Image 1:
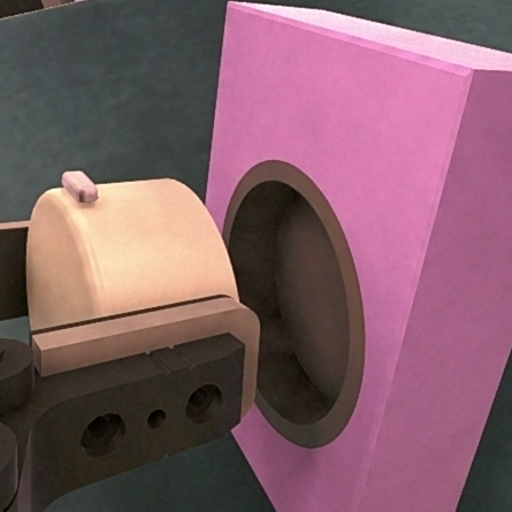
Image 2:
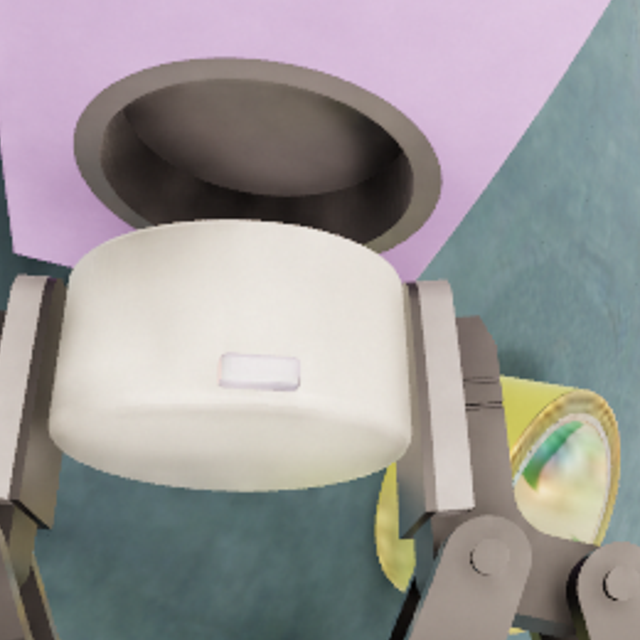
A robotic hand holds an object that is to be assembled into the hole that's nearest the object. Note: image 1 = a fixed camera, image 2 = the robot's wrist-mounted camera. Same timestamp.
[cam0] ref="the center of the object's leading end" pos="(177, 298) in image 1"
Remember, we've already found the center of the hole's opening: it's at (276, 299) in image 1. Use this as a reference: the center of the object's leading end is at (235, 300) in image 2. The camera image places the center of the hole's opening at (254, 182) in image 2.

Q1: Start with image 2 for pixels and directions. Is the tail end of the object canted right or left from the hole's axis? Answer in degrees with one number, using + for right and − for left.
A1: 6.8
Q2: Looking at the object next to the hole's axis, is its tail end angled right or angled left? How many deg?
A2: right, 6.8°
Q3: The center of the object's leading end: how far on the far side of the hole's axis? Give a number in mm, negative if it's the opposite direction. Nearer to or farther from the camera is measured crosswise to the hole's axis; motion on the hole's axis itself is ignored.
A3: -4
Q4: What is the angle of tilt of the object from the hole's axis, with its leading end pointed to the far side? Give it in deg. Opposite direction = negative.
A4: -0.1
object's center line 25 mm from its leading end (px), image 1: (66, 322)
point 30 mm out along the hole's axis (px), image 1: (160, 317)
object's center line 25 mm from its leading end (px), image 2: (229, 446)
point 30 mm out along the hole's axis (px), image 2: (229, 330)
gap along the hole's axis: 26 mm
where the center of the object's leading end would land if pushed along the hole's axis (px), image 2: (256, 170)
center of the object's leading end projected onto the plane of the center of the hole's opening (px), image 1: (278, 284)
